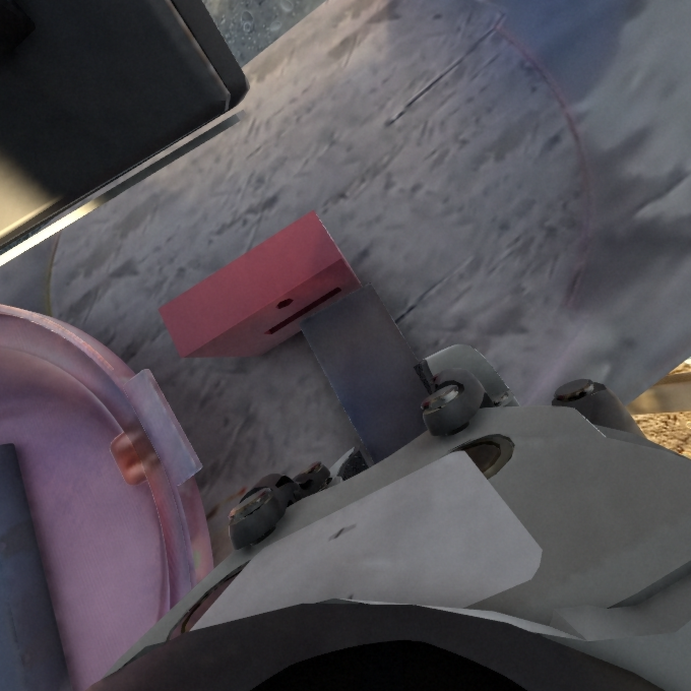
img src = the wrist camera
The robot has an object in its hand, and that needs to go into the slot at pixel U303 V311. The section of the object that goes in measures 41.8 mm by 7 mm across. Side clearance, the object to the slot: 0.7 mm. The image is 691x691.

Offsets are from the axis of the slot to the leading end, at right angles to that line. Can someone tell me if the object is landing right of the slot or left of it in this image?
It's landing right of it.

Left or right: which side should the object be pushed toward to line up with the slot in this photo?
left
